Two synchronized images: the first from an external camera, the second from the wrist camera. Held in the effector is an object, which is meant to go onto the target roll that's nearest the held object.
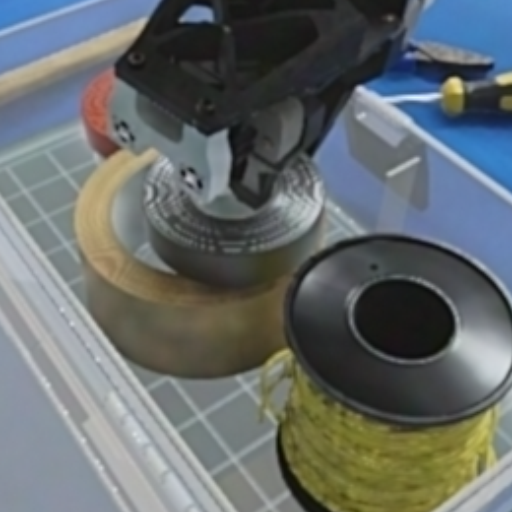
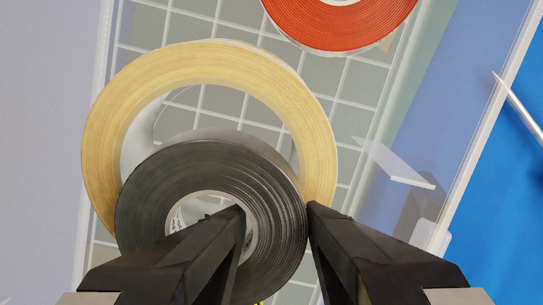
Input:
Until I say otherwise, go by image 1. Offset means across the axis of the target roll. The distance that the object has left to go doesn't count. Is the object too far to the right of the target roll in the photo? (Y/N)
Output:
Y
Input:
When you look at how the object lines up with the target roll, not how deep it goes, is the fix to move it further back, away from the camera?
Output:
Yes
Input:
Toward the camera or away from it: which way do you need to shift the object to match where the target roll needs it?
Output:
Away
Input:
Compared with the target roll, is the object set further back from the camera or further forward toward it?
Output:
Further forward
